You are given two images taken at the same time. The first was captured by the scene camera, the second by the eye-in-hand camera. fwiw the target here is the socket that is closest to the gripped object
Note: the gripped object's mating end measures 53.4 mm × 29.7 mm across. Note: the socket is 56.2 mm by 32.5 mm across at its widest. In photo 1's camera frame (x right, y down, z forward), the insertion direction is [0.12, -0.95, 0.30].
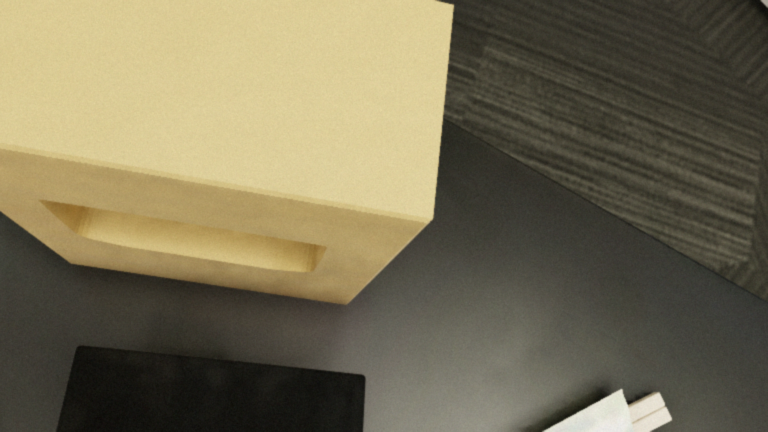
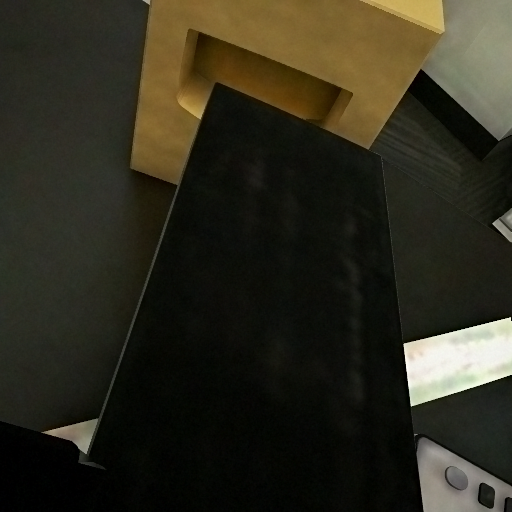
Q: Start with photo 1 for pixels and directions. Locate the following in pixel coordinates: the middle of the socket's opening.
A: (194, 242)

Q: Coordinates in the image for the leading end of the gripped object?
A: (224, 369)

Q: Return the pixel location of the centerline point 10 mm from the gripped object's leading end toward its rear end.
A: (217, 420)

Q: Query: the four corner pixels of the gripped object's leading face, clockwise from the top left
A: (75, 343), (367, 370), (334, 389), (95, 369)

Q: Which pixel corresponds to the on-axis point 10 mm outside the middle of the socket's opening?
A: (184, 286)

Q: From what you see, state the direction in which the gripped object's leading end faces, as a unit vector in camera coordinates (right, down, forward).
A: [0.04, -0.92, 0.40]

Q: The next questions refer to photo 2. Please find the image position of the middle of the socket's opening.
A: (258, 100)

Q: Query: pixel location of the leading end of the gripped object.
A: (281, 156)

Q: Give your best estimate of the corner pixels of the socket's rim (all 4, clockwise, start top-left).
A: (188, 26), (354, 92), (316, 162), (172, 108)

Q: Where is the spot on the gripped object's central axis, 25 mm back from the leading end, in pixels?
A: (274, 209)

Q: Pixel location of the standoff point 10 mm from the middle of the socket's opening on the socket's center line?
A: (252, 118)

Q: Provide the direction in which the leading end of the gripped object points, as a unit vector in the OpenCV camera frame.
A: [0.11, -0.72, 0.69]

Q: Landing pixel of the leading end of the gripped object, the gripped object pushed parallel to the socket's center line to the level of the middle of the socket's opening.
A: (293, 106)

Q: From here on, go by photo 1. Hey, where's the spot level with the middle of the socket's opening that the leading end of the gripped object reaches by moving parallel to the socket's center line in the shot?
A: (248, 248)

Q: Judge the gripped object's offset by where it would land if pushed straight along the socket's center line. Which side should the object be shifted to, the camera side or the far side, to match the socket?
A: The far side, 4 mm.

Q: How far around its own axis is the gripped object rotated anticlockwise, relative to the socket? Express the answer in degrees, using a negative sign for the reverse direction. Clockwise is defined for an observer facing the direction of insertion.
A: -5

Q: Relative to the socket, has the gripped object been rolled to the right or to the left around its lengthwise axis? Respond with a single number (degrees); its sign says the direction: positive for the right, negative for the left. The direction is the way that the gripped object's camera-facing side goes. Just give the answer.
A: +5

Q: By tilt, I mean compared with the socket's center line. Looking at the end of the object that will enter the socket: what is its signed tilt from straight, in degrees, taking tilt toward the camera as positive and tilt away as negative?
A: -7°

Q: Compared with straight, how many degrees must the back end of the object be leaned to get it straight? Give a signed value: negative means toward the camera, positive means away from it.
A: +7°

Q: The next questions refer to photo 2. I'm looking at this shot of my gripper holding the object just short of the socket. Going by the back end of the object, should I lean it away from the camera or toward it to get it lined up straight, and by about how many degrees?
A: Away from the camera, 6°

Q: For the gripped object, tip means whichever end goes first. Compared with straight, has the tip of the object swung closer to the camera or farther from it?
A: farther

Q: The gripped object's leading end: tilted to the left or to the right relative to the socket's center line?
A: left

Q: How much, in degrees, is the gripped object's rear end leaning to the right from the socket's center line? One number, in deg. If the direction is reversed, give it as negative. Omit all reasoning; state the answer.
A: +4
